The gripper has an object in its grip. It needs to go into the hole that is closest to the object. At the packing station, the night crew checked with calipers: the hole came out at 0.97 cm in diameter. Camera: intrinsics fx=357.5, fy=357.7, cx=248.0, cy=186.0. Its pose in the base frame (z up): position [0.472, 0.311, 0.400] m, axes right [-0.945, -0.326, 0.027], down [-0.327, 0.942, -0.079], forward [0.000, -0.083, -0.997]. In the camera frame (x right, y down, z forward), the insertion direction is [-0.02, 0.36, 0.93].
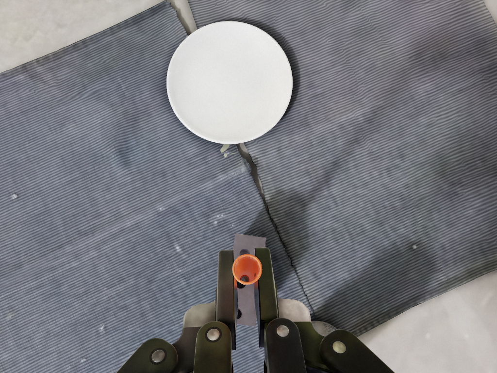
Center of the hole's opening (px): (240, 282)
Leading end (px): (244, 279)
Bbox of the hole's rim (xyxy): [235, 277, 246, 288]
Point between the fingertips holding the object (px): (245, 263)
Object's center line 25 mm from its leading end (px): (244, 279)
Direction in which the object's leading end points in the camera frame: [-0.01, 0.26, 0.96]
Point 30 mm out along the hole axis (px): (240, 278)
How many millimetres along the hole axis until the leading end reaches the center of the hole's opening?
Hard to tell from nearly end-on: probably 0 to 21 mm. A side view would help.
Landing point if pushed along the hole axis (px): (244, 279)
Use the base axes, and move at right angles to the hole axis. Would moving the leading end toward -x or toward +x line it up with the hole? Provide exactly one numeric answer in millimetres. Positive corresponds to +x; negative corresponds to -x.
2.7
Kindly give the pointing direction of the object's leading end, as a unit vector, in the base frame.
[-0.07, 0.17, -0.98]
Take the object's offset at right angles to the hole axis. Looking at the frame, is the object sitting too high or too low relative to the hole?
Too high
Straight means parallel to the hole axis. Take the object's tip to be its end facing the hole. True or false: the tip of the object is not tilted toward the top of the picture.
False
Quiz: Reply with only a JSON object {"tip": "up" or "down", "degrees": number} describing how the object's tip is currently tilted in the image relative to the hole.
{"tip": "up", "degrees": 6}
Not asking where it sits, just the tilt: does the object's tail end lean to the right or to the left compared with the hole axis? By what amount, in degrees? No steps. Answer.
0°
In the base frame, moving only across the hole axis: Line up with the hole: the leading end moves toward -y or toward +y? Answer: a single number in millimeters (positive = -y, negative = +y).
-3.6
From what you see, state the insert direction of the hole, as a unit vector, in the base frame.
[-0.10, 0.27, -0.96]
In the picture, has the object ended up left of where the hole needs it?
No
